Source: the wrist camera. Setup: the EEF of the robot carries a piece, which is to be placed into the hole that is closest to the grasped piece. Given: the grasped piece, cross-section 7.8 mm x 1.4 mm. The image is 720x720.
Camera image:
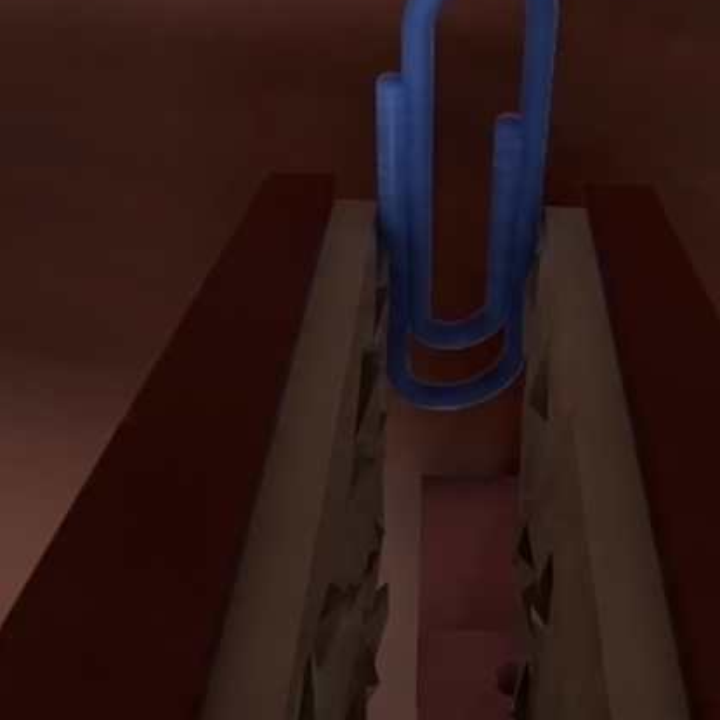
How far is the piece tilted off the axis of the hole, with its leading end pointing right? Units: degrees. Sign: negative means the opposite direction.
1

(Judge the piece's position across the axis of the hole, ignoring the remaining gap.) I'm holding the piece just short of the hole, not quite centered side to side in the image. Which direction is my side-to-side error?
Leftward.

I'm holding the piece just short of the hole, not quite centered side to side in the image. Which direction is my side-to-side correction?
Rightward.

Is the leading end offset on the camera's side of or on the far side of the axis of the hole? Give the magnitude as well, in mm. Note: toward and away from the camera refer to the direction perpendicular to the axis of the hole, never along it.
Far side, 0.6 mm

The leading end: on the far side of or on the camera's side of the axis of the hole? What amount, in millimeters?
Far side, 0.6 mm

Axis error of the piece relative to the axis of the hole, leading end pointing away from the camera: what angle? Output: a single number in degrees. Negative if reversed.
-4

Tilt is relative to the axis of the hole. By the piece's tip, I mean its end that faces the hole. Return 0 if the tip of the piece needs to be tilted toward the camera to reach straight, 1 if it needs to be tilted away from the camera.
1

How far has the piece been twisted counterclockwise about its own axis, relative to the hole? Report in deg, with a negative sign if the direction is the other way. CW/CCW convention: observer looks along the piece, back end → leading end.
13

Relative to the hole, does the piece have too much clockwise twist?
No.

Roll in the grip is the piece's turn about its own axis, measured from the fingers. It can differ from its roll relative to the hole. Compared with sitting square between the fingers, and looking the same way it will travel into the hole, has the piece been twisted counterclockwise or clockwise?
counterclockwise

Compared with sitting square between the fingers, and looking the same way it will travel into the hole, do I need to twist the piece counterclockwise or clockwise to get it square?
clockwise
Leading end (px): (455, 404)
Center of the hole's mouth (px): (558, 678)
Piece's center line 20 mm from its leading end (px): (464, 110)
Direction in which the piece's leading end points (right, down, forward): [-0.06, 0.73, 0.68]
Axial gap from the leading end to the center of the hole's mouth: 29.7 mm
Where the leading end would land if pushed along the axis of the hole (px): (439, 654)
